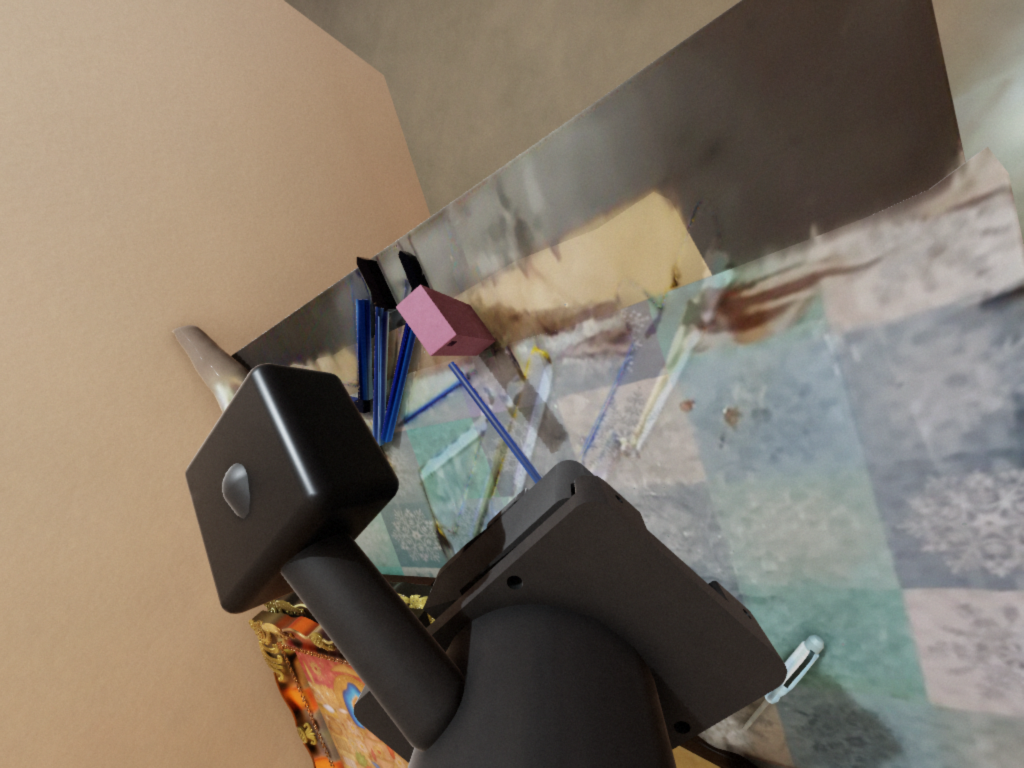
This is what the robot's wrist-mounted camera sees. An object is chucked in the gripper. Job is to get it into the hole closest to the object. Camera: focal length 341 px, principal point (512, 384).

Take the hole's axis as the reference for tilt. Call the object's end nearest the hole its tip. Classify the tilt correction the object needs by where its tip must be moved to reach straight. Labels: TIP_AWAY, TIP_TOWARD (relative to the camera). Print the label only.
TIP_TOWARD
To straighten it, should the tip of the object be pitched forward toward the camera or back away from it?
The tip should be pitched forward toward the camera.
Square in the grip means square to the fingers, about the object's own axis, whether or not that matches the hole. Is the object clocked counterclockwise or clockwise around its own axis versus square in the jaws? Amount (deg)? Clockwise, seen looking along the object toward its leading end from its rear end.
Can't tell exactly from this view: probably between 36° clockwise and 1° counterclockwise. A closer look or another angle would help.
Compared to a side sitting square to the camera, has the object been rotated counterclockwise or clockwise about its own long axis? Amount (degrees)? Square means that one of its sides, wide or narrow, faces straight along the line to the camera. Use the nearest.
Can't tell exactly from this view: probably between 6° clockwise and 30° counterclockwise. I'd look again from closer, or from another side.
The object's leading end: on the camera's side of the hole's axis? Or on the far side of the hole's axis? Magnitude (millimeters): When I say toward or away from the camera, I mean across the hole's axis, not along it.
Unclear from this view: somewhere between 13.0 mm to the camera's side and 1.0 mm to the camera's side. I'd look again from closer, or from another side.
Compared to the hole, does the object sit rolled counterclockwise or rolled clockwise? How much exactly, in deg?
Unclear from this view: somewhere between 43° clockwise and 7° clockwise. A closer look or another angle would help.
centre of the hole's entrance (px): (451, 343)
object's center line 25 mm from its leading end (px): (471, 390)
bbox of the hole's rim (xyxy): [445, 340, 457, 346]
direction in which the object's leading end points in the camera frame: [-0.57, -0.69, 0.45]
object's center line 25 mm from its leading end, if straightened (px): (473, 395)
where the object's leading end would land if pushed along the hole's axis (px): (440, 348)
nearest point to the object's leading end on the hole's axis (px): (463, 360)
